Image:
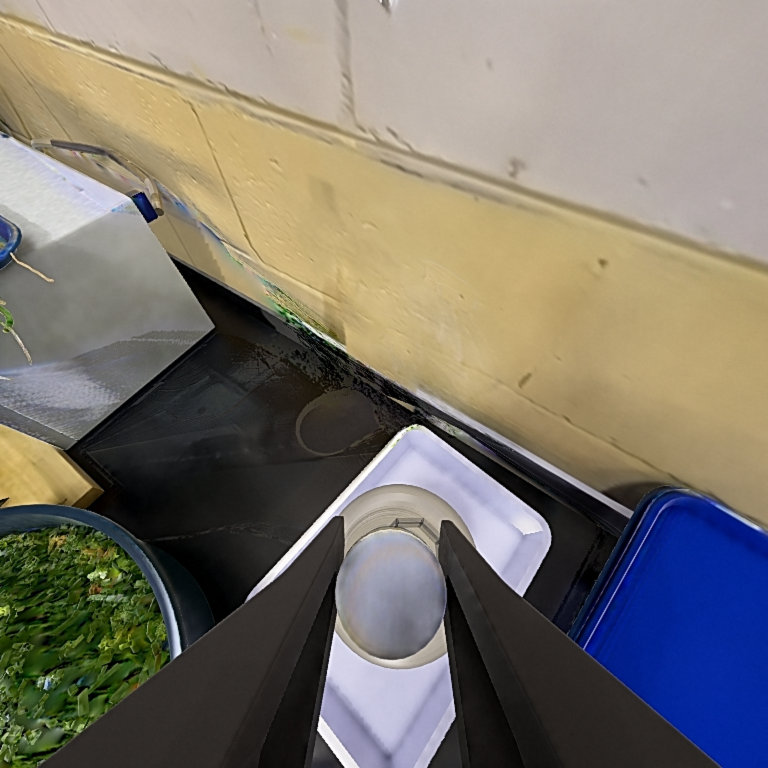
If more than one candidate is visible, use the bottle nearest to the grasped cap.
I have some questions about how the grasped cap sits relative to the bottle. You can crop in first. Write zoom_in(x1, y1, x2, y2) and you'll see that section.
zoom_in(290, 450, 540, 700)
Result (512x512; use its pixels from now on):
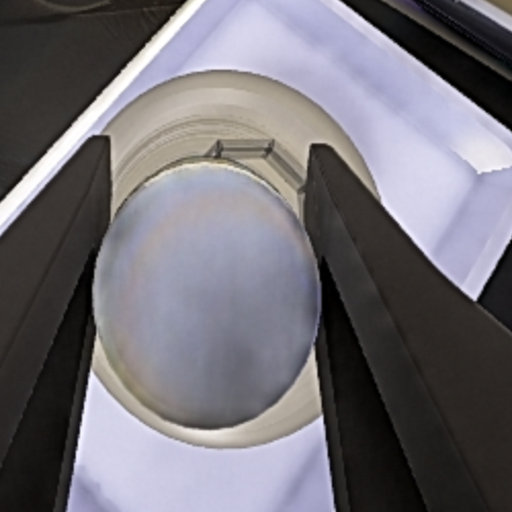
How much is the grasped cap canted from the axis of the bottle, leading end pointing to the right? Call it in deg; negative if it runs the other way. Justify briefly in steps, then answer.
Leading end at [205, 275]
10 mm back along its center line: [206, 281]
If it were straight, that would be at [207, 275]
The difference has a component of 1.3 px to the left
At about 7.18 px/mm, that's 1.3 / 7.18 = 0.2 mm
Its tail end leans asin(0.2 / 10) = 1° that way, so its leading end points to the right
Answer: 1
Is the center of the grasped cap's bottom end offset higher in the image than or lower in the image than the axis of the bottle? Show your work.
Leading end at [205, 275], bottle at [249, 213]
Gap along the axis ≈ 8.3 mm
Pushed straight on, it lands at [204, 275]
Its miss has a component of 61.1 px toward the bottom of the picture
Scale that way ≈ 6.89 px/mm
Offset = 61.1 / 6.89 = 8.9 mm
Answer: Lower
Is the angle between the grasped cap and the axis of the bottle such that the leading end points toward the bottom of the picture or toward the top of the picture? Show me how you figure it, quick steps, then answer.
Leading end at [205, 275]
10 mm back along its center line: [206, 281]
If it were straight, that would be at [207, 275]
The difference has a component of 6.0 px toward the bottom of the picture
At about 8.41 px/mm, that's 6.0 / 8.41 = 0.7 mm
Its tail end leans asin(0.7 / 10) = 4° that way, so its leading end points toward the top of the picture
Answer: Up
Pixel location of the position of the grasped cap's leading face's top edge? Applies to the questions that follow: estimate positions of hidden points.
[204, 158]
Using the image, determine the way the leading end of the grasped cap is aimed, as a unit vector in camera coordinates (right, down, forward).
[0.01, 0.45, 0.89]
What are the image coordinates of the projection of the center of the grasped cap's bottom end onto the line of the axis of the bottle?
[253, 210]
